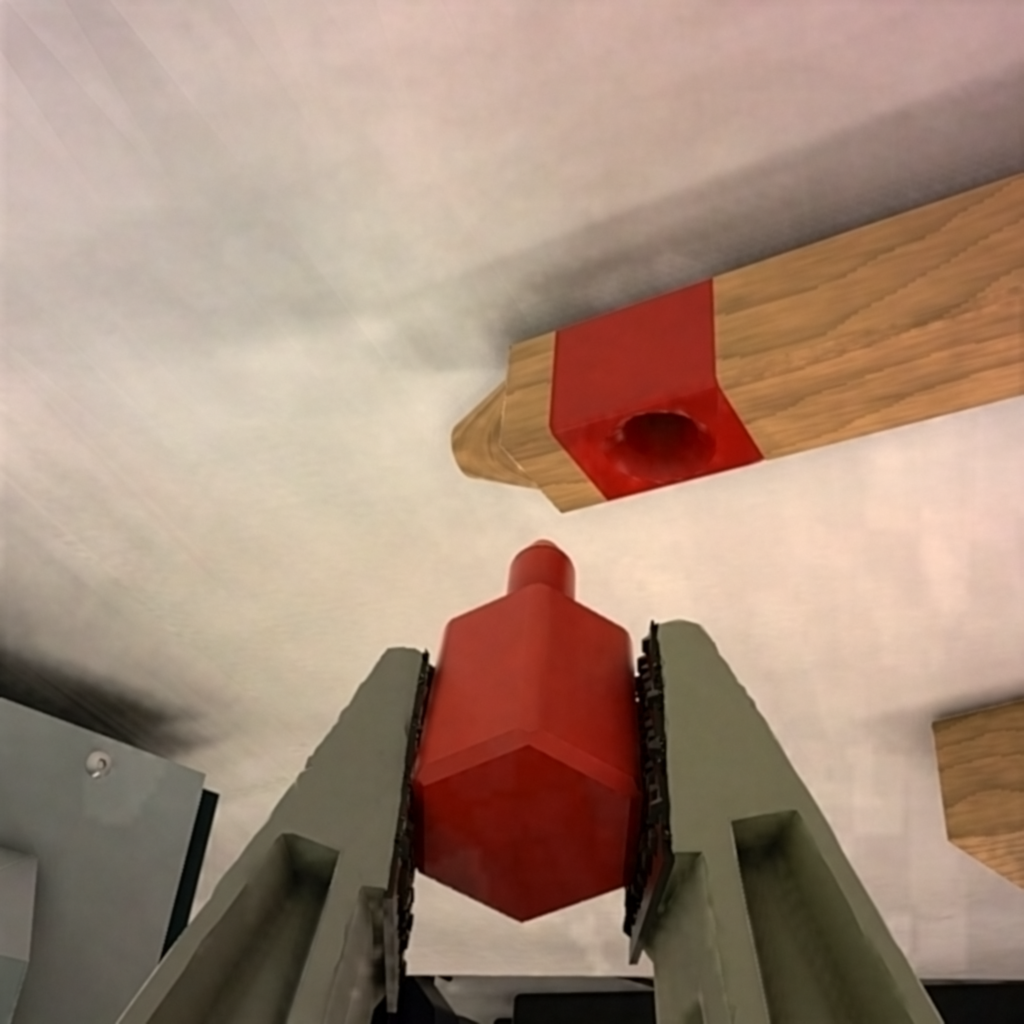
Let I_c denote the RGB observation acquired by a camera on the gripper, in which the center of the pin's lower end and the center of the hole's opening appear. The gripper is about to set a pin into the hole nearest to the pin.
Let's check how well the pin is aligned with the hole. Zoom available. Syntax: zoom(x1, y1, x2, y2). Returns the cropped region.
zoom(330, 420, 850, 940)
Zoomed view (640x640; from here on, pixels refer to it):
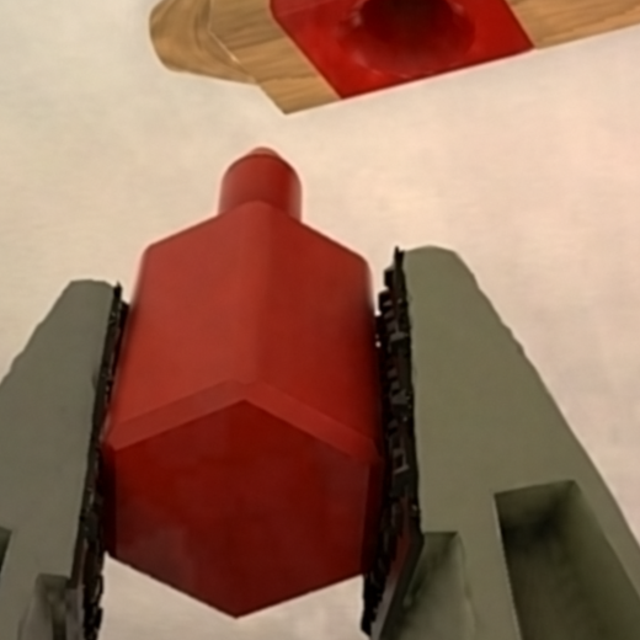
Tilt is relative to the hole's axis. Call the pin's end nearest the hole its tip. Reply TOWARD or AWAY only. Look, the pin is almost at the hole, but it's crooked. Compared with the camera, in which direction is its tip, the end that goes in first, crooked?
AWAY
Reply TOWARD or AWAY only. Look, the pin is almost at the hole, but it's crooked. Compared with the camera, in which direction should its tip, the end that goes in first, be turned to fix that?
TOWARD
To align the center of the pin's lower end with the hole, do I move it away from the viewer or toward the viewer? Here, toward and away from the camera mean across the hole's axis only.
toward
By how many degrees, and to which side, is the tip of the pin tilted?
2° to the left
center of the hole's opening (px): (405, 34)
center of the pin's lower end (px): (263, 161)
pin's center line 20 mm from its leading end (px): (254, 289)
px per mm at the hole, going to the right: 11.0
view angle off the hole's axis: 52°
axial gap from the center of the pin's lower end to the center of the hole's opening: 13.7 mm
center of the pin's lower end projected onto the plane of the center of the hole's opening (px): (271, 37)
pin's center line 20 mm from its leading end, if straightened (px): (248, 372)
